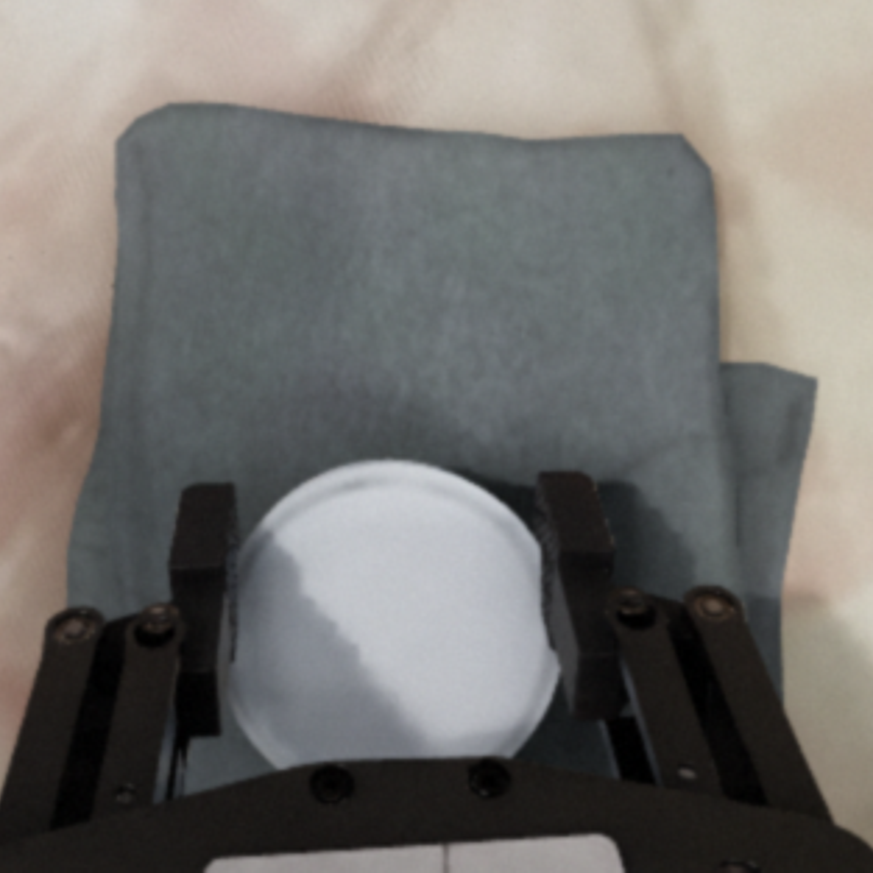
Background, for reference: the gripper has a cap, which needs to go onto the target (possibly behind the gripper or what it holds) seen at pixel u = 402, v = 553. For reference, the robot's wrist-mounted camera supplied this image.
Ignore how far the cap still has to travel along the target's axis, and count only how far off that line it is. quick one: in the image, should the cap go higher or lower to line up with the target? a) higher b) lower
a
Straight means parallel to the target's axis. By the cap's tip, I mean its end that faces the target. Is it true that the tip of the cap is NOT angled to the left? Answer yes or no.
no
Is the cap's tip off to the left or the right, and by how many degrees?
The left, 15.4°
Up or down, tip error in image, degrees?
Down 2.6°
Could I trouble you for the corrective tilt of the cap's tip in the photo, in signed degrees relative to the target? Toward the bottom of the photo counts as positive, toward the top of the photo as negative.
-2.6°
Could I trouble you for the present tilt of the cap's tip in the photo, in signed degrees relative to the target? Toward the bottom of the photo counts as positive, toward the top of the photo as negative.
+2.6°
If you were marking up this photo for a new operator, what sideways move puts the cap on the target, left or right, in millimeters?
Left, 0.8 mm
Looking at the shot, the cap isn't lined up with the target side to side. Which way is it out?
Right
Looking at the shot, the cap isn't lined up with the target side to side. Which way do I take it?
Left
